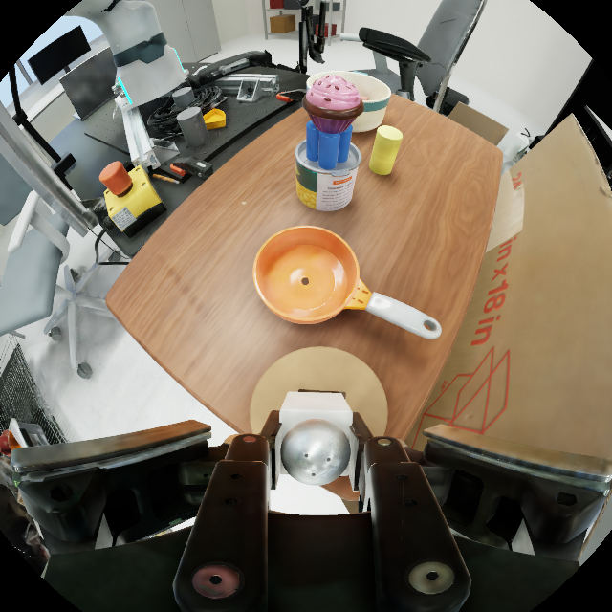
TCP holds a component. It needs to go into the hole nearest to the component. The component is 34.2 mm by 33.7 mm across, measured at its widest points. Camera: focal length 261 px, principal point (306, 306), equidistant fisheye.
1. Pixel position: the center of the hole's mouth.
(319, 415)
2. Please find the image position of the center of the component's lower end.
(313, 419)
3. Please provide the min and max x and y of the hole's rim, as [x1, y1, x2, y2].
[292, 388, 346, 440]
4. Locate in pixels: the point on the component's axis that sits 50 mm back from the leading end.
(314, 440)
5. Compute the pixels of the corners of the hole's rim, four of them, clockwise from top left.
(296, 388), (346, 391), (342, 440), (292, 437)
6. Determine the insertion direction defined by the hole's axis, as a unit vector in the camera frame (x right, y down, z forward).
[0.00, 0.32, 0.95]
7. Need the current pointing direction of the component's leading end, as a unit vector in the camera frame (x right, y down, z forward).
[0.02, 0.24, 0.97]
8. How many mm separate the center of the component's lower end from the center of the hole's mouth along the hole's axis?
Hard to tell from nearly end-on: roughly 20 to 40 mm. A look from the side would help.
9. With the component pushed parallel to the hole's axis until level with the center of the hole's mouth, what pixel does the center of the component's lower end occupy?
(312, 415)
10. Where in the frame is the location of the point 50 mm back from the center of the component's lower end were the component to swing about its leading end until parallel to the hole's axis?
(316, 431)
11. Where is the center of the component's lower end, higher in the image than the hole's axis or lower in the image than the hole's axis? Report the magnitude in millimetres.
lower, 0.4 mm
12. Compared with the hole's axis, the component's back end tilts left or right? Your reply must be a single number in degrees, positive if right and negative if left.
-1
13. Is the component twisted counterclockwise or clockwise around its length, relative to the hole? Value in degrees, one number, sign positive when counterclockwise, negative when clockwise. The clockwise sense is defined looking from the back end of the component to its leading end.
2
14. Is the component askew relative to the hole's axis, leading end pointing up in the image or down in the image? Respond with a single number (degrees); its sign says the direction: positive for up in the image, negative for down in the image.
5
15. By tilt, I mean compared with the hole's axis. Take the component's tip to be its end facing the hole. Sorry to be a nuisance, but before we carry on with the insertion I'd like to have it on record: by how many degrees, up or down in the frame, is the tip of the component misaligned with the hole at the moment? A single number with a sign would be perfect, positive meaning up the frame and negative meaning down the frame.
+5°
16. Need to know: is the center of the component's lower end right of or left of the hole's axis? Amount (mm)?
left, 4.8 mm
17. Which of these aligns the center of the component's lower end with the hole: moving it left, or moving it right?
right
